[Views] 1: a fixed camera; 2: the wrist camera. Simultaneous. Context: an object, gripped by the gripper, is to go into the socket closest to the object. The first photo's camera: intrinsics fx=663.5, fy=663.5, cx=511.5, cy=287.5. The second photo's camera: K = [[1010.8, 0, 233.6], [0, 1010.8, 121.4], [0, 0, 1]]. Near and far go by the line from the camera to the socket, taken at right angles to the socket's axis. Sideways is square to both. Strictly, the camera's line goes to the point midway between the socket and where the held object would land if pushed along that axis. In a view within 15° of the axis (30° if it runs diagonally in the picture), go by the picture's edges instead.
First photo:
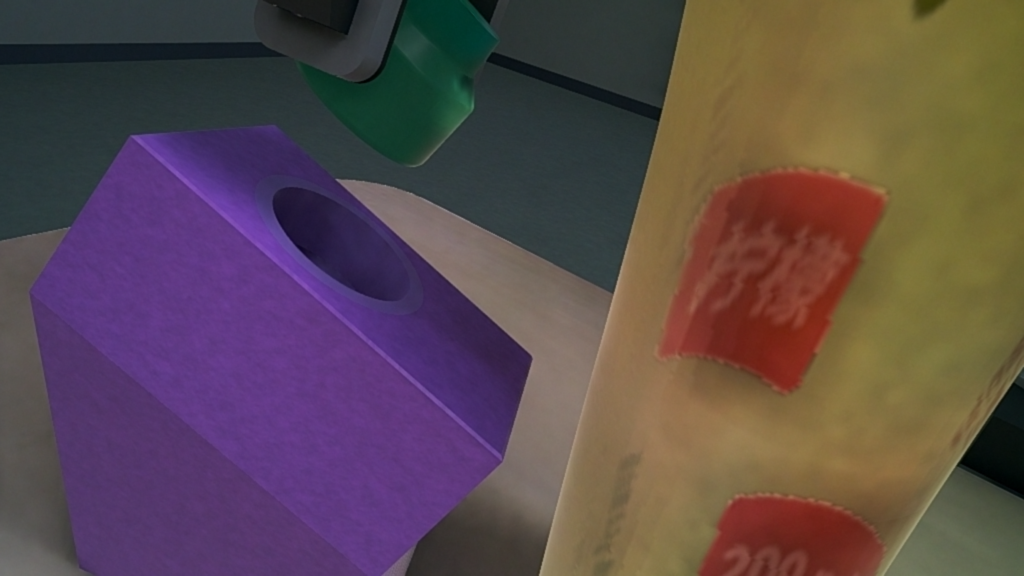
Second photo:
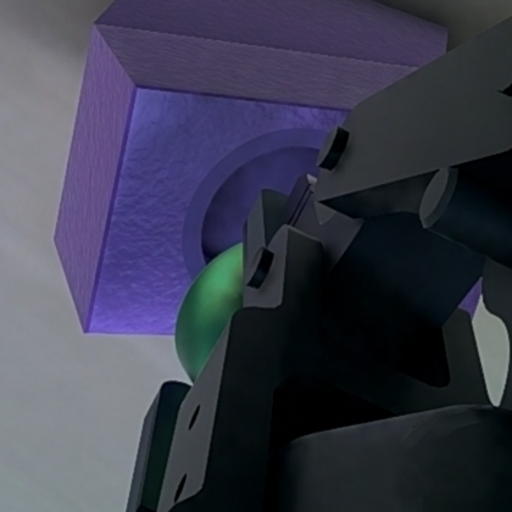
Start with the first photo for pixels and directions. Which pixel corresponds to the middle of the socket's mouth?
(345, 242)

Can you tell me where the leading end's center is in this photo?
(360, 108)

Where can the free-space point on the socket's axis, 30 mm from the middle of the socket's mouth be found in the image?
(433, 135)

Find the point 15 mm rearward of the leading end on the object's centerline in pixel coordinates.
(412, 51)

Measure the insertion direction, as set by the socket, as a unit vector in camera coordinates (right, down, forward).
[-0.66, 0.69, 0.29]

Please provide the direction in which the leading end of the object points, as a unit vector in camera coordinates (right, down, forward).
[-0.72, 0.63, 0.29]

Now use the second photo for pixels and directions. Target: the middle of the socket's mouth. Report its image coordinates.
(284, 227)

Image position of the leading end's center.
(259, 313)

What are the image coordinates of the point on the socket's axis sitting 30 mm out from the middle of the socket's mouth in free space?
(346, 307)

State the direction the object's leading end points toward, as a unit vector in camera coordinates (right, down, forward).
[-0.39, -0.37, 0.84]

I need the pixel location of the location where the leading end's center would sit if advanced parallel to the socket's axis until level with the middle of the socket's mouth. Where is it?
(216, 244)

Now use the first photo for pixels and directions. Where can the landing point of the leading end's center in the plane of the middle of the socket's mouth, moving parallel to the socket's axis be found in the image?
(287, 203)

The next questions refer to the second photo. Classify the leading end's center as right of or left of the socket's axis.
Left

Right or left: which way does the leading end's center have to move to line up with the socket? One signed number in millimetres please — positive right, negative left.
12.9

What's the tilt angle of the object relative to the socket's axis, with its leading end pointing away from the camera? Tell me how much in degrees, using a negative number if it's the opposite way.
-4

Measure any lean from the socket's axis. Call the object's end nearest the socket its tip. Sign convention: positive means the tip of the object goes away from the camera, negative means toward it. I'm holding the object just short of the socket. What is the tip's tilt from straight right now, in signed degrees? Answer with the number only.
-4

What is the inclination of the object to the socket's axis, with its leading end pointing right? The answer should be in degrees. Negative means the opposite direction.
-3

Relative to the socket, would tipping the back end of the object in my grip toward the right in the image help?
No
